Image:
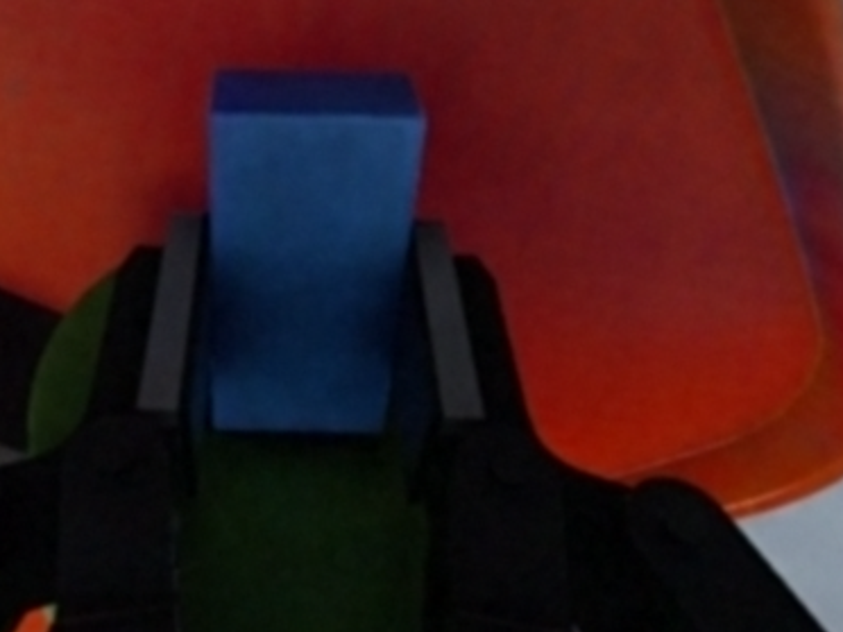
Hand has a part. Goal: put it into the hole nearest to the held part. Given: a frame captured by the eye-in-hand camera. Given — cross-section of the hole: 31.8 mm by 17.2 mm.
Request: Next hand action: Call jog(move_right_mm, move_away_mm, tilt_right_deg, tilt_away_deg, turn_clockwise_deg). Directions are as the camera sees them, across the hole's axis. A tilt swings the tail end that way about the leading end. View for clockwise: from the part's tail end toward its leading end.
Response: jog(-0.8, 2.5, 10, -6, 1)
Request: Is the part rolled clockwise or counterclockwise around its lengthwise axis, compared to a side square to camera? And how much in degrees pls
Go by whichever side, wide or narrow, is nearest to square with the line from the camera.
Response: 3° counterclockwise
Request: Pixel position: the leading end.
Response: [296, 402]
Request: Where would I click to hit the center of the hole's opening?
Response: [292, 400]
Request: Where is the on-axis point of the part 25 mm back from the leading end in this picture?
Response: [302, 291]
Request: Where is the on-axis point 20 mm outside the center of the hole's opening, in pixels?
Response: [313, 329]
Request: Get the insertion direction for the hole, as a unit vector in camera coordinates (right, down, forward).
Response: [-0.16, 0.76, 0.63]
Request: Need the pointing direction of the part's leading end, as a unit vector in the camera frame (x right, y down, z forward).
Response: [-0.03, 0.86, 0.51]
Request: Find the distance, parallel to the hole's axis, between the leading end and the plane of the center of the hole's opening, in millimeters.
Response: 3.3 mm
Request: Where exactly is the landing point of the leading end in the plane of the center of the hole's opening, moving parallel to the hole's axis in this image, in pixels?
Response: [293, 412]
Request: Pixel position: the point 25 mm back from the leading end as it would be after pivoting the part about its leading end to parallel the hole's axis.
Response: [324, 308]
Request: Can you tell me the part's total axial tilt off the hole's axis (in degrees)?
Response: 12
